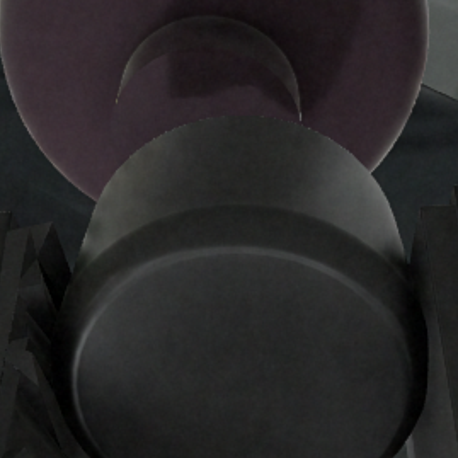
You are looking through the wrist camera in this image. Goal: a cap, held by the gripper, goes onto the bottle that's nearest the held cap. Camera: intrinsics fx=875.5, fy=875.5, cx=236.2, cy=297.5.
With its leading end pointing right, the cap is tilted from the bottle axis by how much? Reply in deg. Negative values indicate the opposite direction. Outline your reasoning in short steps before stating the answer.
Leading end at [242, 262]
20 mm back along its center line: [240, 371]
If it were straight, that would be at [240, 390]
The difference has a component of 1.9 px left
At about 10.98 px/mm, that's 1.9 / 10.98 = 0.2 mm
Its tail end leans asin(0.2 / 20) = 1° that way, so its leading end points right
So: +1

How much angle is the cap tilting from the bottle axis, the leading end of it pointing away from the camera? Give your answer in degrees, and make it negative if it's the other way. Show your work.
If it were straight, the cap would be seen about 36° from end-on
It's seen about 30° from end-on
Its tail end leans 36 - 30 = 6° closer to the camera, so its leading end points farther from the camera
So: +6

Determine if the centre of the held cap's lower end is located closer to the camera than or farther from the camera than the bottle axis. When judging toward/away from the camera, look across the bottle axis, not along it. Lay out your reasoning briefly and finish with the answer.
Leading end at [242, 262], bottle at [206, 139]
Gap along the axis ≈ 28.8 mm
Pushed straight on, it lands at [244, 137]
Its miss has a component of 4.2 px closer to the camera
Scale that way ≈ 6.62 px/mm
Offset = 4.2 / 6.62 = 0.6 mm
So: Closer
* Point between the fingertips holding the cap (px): [240, 292]
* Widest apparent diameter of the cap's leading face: 311 px
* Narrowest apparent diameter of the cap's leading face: 270 px
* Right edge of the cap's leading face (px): [396, 270]
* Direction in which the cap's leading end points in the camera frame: [0.02, -0.53, 0.85]
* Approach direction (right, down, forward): [0.01, -0.62, 0.79]
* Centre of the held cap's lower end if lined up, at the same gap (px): [196, 264]
